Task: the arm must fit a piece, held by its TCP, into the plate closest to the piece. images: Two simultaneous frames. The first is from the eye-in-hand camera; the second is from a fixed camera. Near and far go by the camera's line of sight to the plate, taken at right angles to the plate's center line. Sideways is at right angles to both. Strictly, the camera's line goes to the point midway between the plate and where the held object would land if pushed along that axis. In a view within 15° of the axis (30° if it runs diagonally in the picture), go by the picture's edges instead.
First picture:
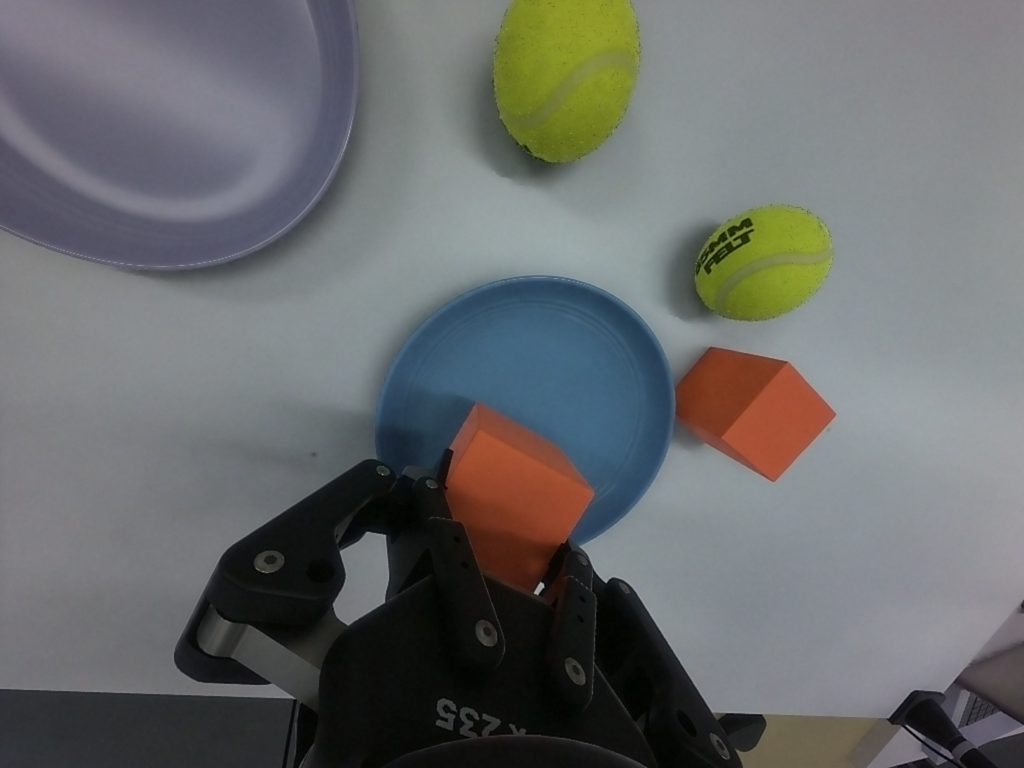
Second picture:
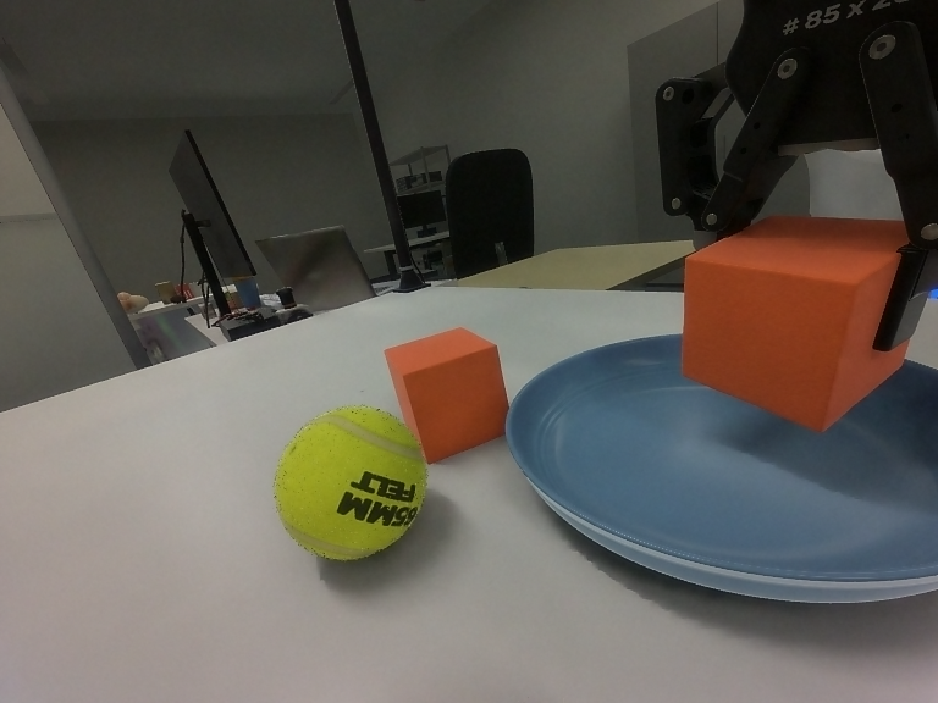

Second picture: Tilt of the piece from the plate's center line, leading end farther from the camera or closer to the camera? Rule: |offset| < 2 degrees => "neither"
Farther
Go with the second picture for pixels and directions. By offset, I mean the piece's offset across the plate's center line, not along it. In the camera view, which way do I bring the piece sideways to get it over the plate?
To the left
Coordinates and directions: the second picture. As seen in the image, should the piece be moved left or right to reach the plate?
Left
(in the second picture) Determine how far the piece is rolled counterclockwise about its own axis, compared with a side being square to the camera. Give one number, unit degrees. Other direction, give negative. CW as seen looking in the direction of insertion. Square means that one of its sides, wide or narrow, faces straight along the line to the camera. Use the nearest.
-24
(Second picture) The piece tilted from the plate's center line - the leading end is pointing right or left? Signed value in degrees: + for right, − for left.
-3
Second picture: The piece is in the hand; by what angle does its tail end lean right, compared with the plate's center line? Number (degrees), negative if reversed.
3
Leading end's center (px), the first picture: (493,467)
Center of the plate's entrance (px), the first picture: (536,436)
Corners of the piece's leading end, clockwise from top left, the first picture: (477,400), (559,446), (509,529), (425,488)
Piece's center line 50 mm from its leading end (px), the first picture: (500,507)
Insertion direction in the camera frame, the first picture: [-0.17, -0.27, 0.95]
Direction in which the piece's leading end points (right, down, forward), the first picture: [-0.12, -0.12, 0.99]
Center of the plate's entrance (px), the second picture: (707,400)
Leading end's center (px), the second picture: (783,371)
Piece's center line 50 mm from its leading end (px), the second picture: (799,269)
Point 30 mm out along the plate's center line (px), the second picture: (707,343)
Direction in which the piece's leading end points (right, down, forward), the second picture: [0.23, 0.85, 0.47]
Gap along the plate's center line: 0.0109 m
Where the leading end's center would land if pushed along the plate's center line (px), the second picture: (781,392)
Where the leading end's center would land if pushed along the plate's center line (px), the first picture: (491,458)
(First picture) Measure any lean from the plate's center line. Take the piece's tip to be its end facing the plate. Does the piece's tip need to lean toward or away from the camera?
It needs to lean toward the camera.
